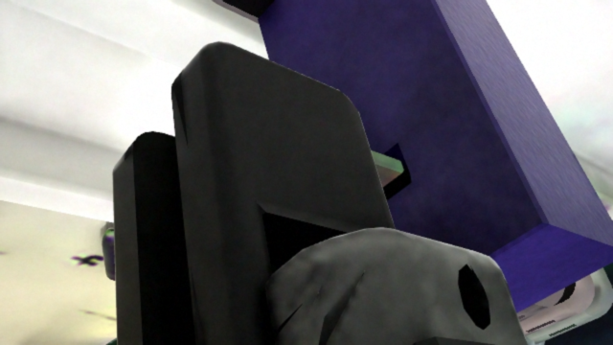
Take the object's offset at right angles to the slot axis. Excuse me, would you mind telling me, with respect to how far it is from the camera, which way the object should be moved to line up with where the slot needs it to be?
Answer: Farther from the camera
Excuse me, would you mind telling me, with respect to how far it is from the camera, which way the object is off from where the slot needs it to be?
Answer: Too near the camera
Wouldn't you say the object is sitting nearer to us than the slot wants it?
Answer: Yes
